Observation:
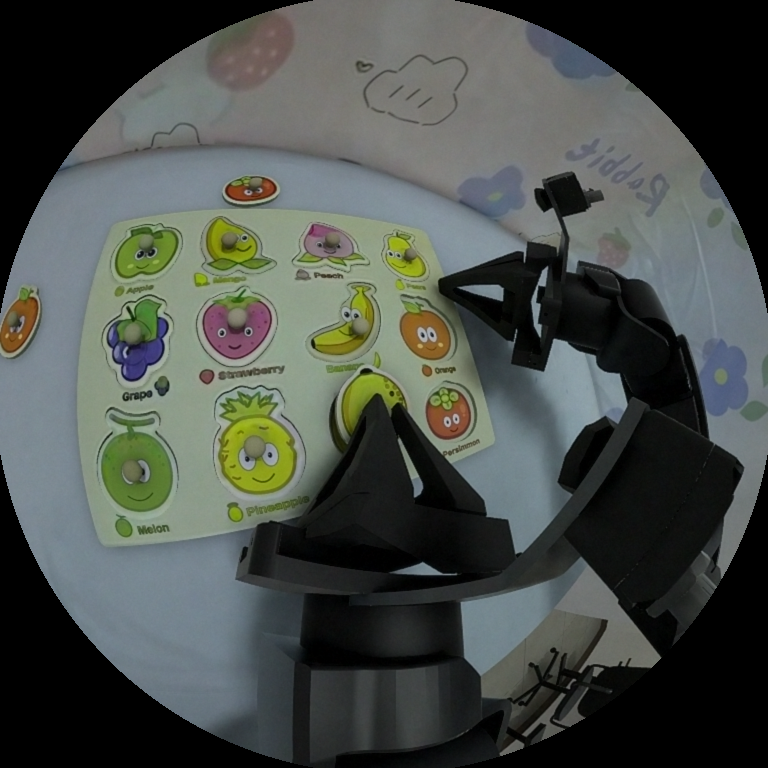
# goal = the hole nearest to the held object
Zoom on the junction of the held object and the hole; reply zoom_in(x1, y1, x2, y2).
zoom_in(300, 320, 510, 530)
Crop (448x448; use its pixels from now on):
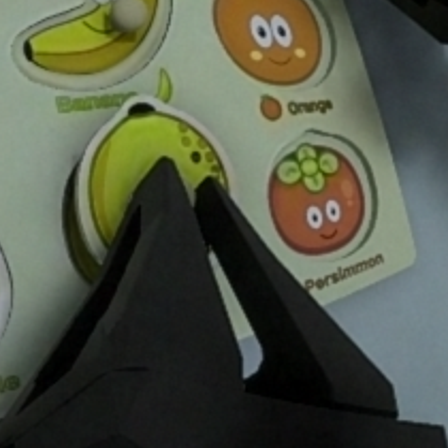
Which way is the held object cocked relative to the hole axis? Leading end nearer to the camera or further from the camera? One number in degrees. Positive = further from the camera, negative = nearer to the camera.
3
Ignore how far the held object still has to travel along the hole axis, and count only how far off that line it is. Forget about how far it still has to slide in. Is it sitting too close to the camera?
No
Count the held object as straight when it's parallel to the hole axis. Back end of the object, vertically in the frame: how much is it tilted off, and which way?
3°, down
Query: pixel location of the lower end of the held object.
x=157, y=199
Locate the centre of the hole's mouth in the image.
x=143, y=221
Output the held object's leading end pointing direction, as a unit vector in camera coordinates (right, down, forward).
[-0.44, 0.20, 0.88]
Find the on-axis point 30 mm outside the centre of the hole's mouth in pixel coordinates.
x=193, y=206
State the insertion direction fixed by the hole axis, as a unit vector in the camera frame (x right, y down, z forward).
[-0.46, 0.26, 0.85]
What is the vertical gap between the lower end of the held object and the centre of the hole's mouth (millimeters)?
8.6
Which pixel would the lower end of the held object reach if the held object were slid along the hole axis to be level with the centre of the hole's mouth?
x=145, y=204
